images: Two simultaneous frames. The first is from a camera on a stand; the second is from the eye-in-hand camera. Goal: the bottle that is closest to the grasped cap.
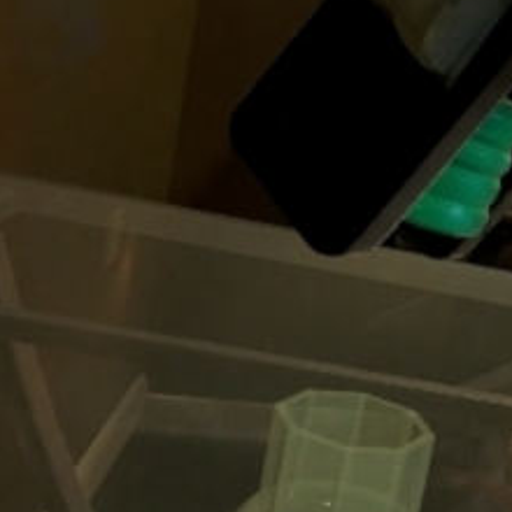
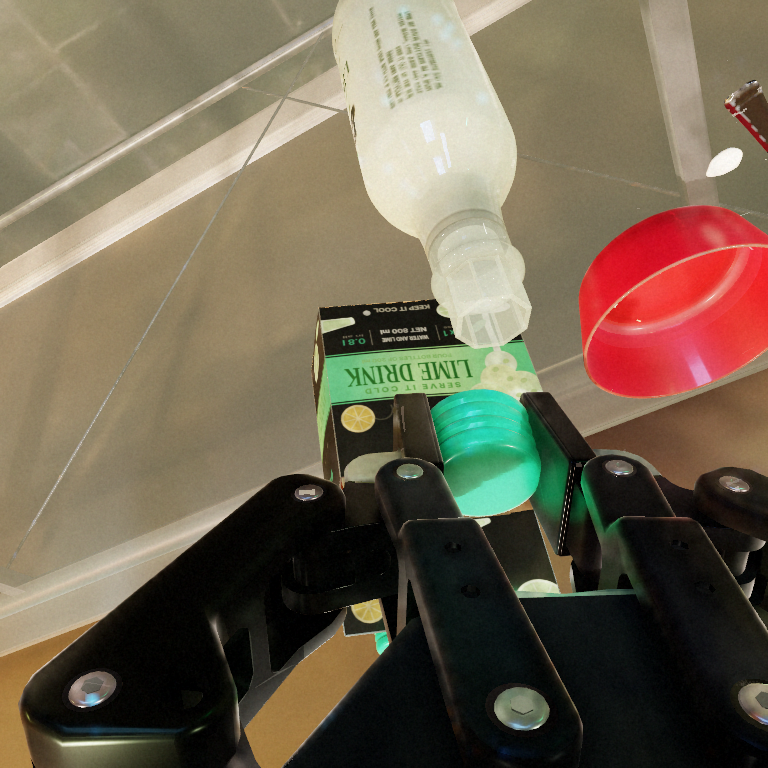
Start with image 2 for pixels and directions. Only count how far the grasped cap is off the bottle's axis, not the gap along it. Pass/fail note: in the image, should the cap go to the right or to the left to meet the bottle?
To the right
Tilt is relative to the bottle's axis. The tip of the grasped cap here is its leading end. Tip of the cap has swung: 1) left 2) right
2
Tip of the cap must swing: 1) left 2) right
1
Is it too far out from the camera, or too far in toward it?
Too far out from the camera, 3.3 mm.
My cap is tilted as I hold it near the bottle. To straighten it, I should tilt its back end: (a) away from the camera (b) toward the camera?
a
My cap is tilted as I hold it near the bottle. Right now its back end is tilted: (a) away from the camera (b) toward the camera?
b
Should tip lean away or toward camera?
toward
